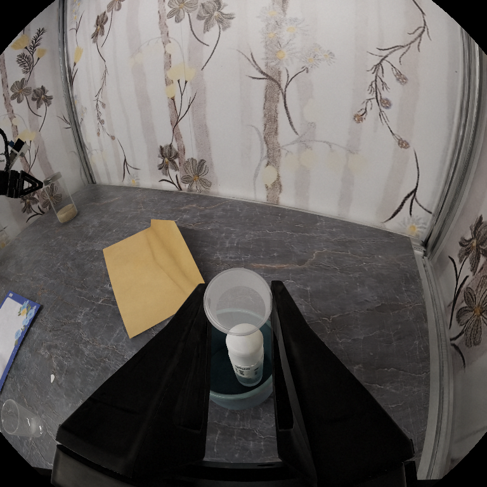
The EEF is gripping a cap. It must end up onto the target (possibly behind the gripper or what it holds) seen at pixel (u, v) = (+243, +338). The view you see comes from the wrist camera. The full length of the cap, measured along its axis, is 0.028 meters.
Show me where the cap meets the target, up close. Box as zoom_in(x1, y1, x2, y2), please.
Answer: zoom_in(180, 230, 320, 370)
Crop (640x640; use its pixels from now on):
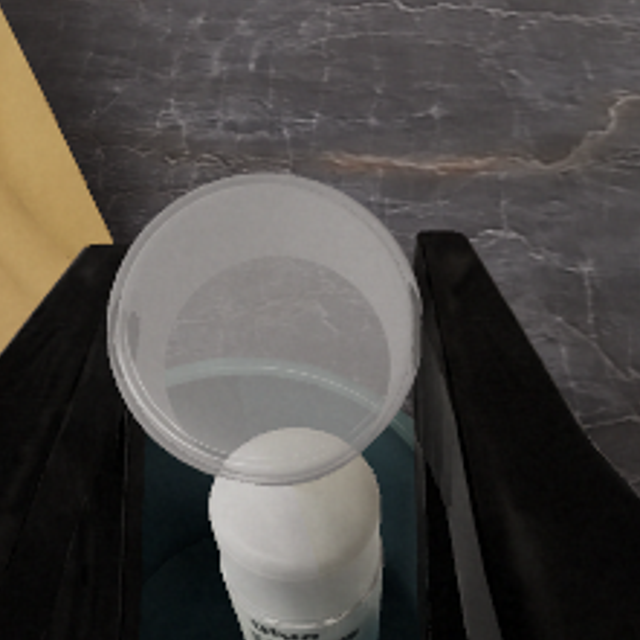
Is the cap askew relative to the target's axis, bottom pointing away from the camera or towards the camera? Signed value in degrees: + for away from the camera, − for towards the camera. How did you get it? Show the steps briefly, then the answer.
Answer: Bottom at x=276, y=366
20 mm back along its center line: x=267, y=336
If it were straight, that would be at x=262, y=245
The difference has a component of 77.9 px towards the camera
At about 9.01 px/mm, that's 77.9 / 9.01 = 8.6 mm
Its top leans asin(8.6 / 20) = 25° that way, so its bottom points away from the camera
Answer: 25
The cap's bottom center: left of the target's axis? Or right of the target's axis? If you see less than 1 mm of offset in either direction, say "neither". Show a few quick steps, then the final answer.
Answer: Bottom at x=276, y=366, target at x=291, y=497
Gap along the axis ≈ 31.9 mm
Pushed straight on, it lands at x=292, y=494
Its miss has a component of 1.9 px right
Scale that way ≈ 7.62 px/mm
Offset = 1.9 / 7.62 = 0.2 mm
Answer: neither
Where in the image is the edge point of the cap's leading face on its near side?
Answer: x=293, y=485
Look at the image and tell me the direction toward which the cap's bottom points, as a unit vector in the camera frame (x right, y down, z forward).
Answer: [0.03, 0.43, 0.90]
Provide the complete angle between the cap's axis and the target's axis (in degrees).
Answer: 26°
